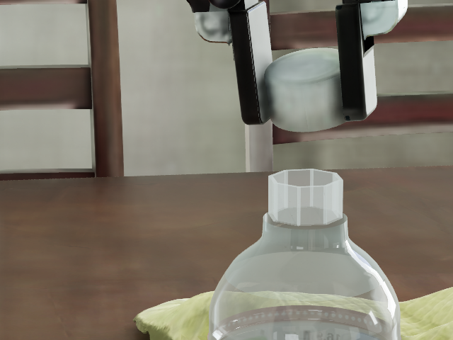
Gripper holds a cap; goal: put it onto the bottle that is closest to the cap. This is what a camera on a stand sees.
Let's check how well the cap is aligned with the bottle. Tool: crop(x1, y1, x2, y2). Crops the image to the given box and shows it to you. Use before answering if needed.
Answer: crop(180, 10, 400, 230)
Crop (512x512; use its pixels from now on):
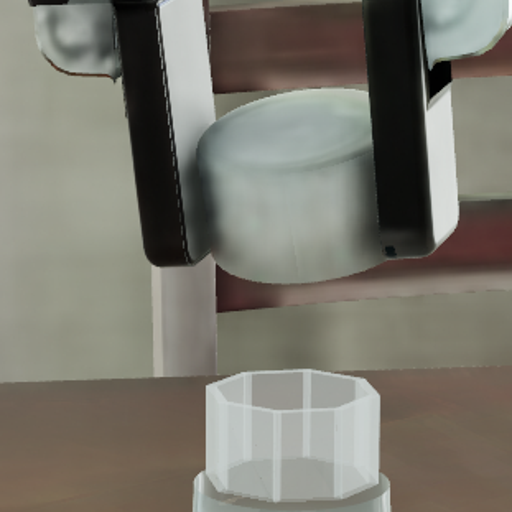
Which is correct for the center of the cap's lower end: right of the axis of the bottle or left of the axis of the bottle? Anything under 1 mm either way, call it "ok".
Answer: Right
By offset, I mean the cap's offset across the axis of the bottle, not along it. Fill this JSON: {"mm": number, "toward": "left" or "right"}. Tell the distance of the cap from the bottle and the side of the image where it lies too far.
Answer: {"mm": 3.2, "toward": "right"}
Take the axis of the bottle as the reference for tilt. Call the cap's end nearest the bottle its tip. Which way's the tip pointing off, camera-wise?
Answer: Away from the camera.
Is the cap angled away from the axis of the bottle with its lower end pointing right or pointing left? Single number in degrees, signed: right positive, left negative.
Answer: 9
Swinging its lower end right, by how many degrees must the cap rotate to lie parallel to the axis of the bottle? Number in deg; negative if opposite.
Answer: -9
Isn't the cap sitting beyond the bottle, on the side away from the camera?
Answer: Yes
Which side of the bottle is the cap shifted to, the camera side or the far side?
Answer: The far side, 4.0 mm.
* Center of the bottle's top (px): (292, 390)
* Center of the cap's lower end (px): (316, 236)
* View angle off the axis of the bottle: 75°
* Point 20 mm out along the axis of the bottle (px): (293, 251)
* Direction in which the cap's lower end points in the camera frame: [0.17, 0.88, 0.44]
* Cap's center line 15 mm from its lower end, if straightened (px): (317, 131)
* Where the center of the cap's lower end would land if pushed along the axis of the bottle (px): (315, 383)
